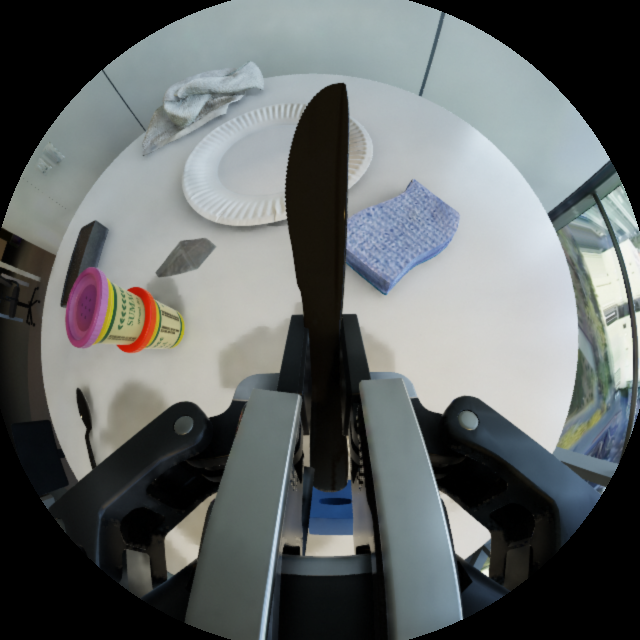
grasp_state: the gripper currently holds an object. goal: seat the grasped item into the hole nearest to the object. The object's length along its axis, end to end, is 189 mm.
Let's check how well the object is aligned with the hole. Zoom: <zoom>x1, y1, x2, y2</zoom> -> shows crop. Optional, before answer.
<zoom>240, 400, 380, 540</zoom>
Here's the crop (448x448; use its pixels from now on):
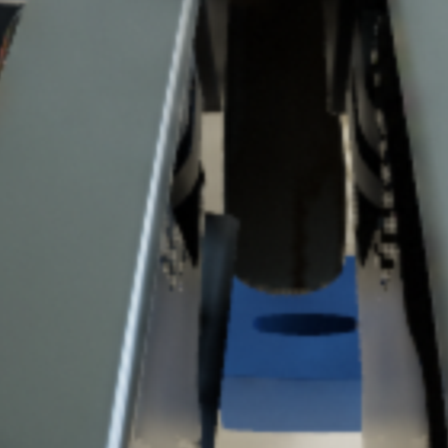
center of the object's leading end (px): (286, 291)
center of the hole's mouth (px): (305, 324)
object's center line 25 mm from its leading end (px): (286, 217)
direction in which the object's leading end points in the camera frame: [0.03, 0.96, 0.29]
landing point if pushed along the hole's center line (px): (284, 352)
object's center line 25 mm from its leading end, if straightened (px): (288, 215)
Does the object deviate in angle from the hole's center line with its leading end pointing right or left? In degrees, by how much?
0.7° right
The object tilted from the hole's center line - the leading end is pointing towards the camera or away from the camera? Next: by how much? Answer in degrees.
0.8° away
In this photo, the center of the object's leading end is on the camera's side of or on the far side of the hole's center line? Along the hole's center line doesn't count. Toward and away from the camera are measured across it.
camera's side
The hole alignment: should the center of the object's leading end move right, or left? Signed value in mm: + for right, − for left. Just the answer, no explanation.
4.0
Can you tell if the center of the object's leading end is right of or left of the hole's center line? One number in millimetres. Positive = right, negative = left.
-4.0
